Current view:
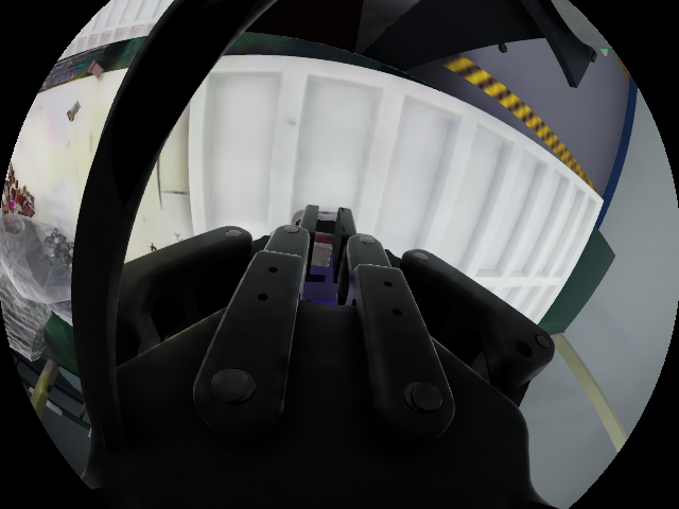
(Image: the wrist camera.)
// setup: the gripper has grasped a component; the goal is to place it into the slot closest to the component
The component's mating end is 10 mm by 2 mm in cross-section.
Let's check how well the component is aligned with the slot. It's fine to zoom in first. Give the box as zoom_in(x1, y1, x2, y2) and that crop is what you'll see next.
zoom_in(260, 190, 370, 300)
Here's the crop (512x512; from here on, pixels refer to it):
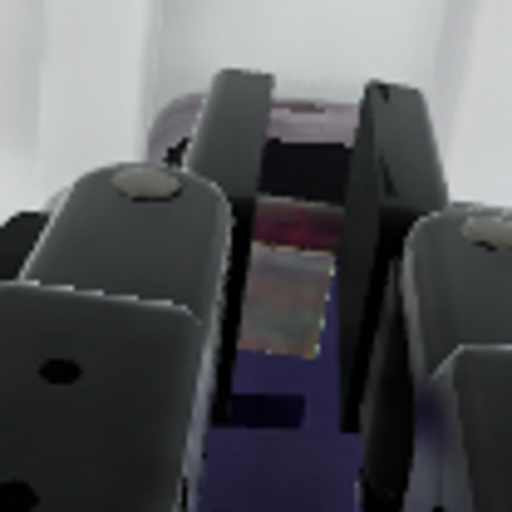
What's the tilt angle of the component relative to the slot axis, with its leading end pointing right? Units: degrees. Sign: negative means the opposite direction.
-1
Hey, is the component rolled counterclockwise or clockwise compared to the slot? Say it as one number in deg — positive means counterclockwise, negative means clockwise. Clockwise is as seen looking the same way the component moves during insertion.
-7
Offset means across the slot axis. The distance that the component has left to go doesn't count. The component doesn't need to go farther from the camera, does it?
Yes, it does.
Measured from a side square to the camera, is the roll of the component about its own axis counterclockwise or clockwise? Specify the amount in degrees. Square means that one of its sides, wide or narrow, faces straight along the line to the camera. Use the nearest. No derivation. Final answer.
counterclockwise, 4°
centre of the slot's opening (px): [253, 410]
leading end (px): [275, 350]
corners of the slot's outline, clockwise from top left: [193, 391], [306, 396], [313, 429], [196, 425]
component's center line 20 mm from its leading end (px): [301, 205]
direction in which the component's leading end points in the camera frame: [-0.19, 0.84, 0.51]
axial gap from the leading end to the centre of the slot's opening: 12 mm
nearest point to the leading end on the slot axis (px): [263, 336]
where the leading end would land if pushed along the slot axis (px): [264, 424]
